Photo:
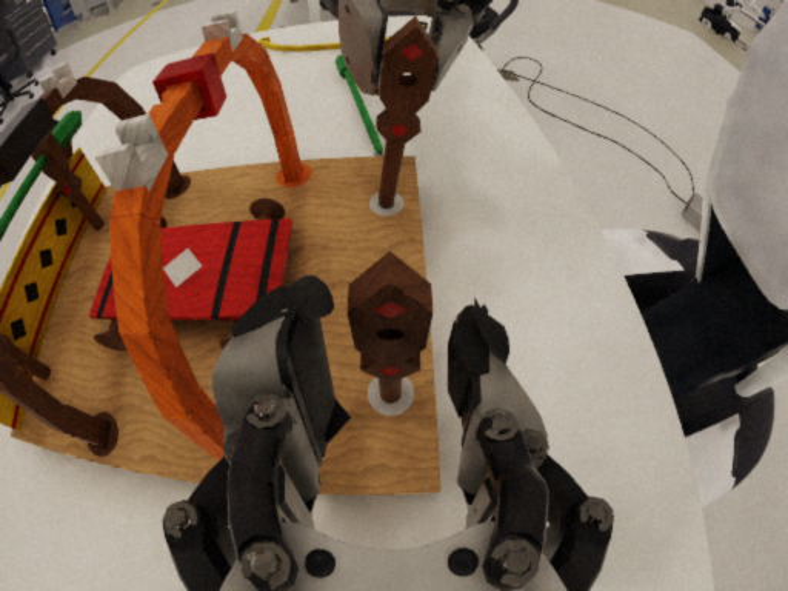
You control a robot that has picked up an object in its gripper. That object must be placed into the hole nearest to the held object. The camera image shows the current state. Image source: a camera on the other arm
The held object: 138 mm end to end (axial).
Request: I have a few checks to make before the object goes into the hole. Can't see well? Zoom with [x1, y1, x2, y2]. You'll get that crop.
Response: [340, 100, 500, 260]
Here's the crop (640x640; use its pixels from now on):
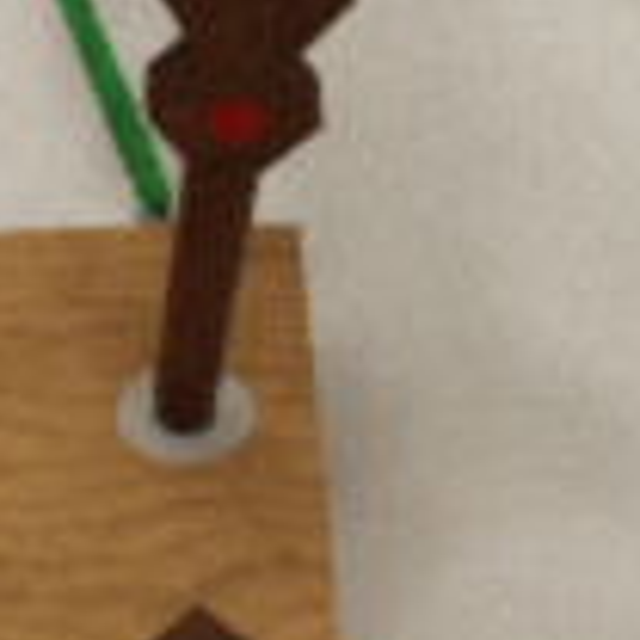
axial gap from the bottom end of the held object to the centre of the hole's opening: 1.8 mm
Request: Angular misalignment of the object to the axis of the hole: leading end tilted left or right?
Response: left
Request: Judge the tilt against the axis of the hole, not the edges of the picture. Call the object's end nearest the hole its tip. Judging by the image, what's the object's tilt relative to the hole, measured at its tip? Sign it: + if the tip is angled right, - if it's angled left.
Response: -6°
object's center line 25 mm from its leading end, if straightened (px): (181, 297)
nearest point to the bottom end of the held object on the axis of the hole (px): (185, 404)
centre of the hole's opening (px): (185, 411)
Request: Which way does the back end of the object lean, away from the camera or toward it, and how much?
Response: Toward the camera, 10 degrees.
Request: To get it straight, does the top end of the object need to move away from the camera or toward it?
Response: Away
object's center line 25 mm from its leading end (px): (197, 316)
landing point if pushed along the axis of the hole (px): (183, 412)
